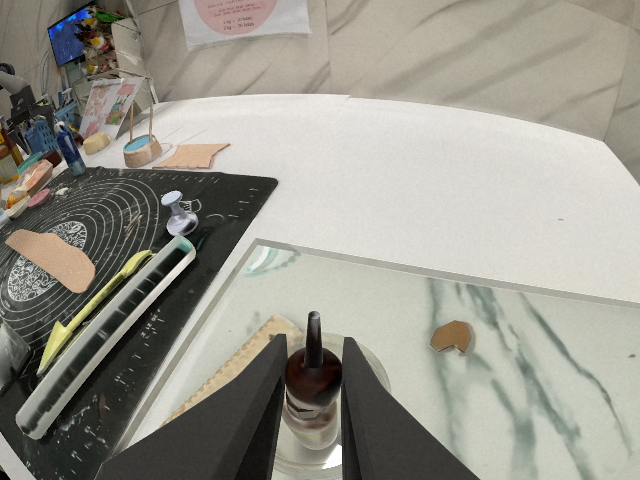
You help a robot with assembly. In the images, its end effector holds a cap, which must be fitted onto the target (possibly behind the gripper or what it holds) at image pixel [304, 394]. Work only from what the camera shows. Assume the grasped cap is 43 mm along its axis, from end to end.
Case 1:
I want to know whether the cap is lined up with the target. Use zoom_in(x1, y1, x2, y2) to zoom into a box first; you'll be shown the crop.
zoom_in(220, 290, 390, 460)
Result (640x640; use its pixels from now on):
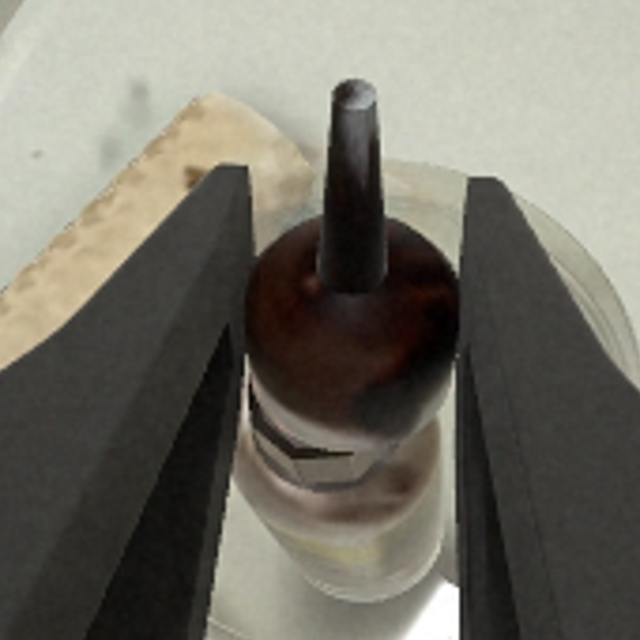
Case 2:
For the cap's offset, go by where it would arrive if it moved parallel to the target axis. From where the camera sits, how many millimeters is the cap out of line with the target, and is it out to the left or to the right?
4 mm, to the right
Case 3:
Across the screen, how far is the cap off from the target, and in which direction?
4 mm to the right
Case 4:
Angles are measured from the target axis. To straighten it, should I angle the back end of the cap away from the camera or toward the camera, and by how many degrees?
Toward the camera, 8 degrees
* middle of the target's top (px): [317, 394]
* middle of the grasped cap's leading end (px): [351, 370]
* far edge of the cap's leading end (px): [324, 291]
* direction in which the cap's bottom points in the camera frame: [-0.02, 0.83, 0.55]
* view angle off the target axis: 19°
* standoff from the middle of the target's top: 7 mm
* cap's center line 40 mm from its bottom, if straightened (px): [306, 188]
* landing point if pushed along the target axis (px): [356, 391]
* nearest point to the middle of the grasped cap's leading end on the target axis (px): [310, 373]
